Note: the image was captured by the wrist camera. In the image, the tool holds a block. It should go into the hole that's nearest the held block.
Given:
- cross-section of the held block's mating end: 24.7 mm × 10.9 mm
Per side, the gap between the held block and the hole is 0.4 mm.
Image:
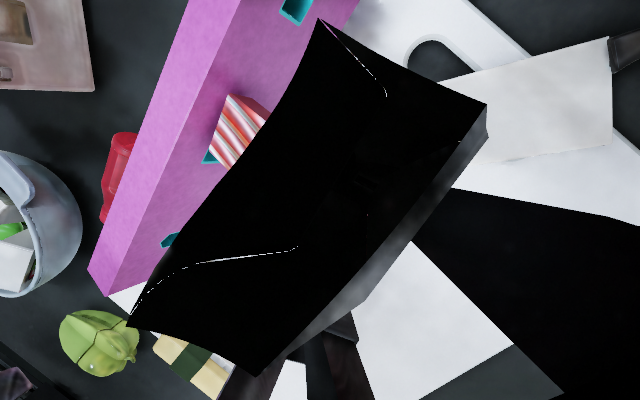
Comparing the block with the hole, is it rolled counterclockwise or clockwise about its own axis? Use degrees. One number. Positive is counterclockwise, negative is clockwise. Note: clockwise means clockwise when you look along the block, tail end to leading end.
2
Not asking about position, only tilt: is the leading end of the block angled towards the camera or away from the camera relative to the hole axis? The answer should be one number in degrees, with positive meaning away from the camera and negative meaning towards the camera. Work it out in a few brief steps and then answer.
Leading end at [229, 123]
10 mm back along its center line: [244, 137]
If it were straight, that would be at [244, 140]
The difference has a component of 2.4 px towards the camera
At about 1.52 px/mm, that's 2.4 / 1.52 = 1.6 mm
Its tail end leans asin(1.6 / 10) = 9° that way, so its leading end points away from the camera
Answer: 9
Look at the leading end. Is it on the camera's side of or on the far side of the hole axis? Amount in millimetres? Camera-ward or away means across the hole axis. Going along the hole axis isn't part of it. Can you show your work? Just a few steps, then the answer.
Leading end at [229, 123], hole at [226, 137]
Gap along the axis ≈ 2.5 mm
Pushed straight in, it lands at [225, 119]
Its miss has a component of 14.1 px towards the camera
Scale that way ≈ 1.58 px/mm
Offset = 14.1 / 1.58 = 8.9 mm
Answer: Camera's side, 8.9 mm
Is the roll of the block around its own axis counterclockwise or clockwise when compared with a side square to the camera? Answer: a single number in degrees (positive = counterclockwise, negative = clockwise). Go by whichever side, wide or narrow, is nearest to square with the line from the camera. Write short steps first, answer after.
Across its leading end, its midline runs from [218, 151] to [240, 94]
Square to the camera, that would run from [207, 147] to [250, 100]
So it's rolled about 27° counterclockwise
Answer: 27
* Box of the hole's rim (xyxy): [202, 110, 249, 161]
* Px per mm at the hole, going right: 2.4
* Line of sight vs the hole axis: 55°
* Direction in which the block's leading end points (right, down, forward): [-0.69, -0.60, 0.40]
